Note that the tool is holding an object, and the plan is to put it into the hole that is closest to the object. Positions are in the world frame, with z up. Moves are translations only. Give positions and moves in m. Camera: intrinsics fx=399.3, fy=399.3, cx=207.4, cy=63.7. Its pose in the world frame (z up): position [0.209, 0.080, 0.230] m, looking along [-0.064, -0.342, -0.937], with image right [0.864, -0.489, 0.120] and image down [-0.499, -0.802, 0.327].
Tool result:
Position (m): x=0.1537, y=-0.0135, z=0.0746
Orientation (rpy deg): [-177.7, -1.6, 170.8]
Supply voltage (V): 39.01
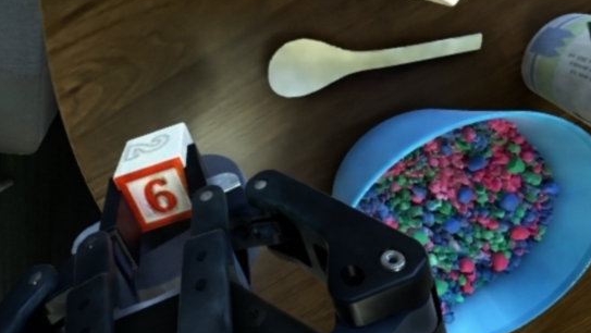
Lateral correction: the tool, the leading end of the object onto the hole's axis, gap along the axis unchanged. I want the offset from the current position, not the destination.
x=-0.0051, y=0.0000, z=-0.0009

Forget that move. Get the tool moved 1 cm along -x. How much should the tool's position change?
x=-0.0100, y=0.0000, z=0.0000
